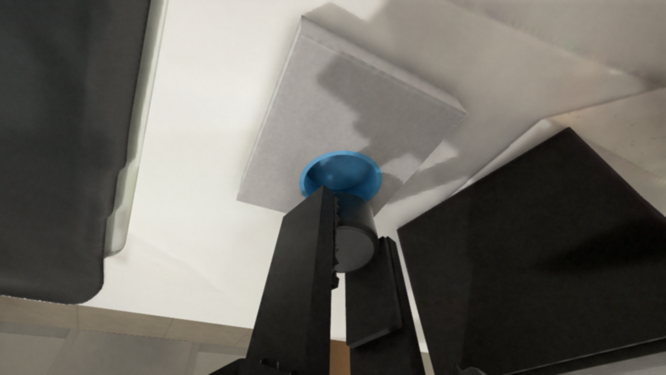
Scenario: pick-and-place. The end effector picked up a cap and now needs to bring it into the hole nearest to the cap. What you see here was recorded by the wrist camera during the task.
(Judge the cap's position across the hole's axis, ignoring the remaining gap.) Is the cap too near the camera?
No

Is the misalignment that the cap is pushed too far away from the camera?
Yes

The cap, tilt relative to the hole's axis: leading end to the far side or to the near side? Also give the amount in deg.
Far side, 10 deg

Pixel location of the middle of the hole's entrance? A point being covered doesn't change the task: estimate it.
(340, 183)

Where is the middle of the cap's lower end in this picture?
(340, 218)

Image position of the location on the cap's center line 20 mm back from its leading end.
(342, 246)

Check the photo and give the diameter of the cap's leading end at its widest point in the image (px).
65 px

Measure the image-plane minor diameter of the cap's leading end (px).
49 px

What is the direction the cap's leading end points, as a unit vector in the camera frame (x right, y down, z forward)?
[-0.03, -0.57, 0.82]

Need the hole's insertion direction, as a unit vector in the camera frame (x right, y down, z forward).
[-0.06, -0.71, 0.71]

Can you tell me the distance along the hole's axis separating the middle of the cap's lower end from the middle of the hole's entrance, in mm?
7 mm

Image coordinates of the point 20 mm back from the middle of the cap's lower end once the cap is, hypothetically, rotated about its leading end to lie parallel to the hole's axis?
(343, 250)

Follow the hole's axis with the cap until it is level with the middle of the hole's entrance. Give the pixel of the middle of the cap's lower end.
(339, 207)
